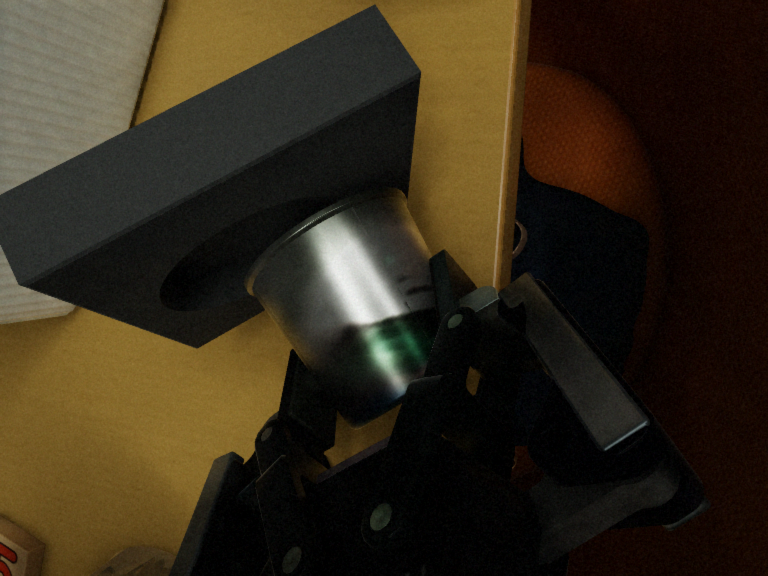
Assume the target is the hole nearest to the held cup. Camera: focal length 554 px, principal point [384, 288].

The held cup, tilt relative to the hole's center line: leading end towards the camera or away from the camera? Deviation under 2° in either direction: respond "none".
none
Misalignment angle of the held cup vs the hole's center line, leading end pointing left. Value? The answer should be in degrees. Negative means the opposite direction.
1
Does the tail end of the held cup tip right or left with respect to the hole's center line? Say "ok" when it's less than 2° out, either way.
ok
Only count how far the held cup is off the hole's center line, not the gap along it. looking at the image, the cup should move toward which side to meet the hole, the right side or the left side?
the left side
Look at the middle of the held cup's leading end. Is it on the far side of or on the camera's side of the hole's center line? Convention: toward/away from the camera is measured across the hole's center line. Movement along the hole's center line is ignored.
Far side
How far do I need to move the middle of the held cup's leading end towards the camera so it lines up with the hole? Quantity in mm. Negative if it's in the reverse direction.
15
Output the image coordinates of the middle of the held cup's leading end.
[327, 243]
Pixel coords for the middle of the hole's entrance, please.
[258, 258]
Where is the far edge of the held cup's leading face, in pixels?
[335, 266]
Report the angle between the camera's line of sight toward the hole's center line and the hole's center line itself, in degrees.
70°
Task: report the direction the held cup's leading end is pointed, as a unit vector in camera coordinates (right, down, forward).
[-0.52, -0.83, 0.18]
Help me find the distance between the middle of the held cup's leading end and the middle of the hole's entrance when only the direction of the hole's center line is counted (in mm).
3 mm
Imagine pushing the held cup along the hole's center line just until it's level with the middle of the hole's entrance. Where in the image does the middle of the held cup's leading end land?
[323, 237]
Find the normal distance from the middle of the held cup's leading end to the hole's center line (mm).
28 mm
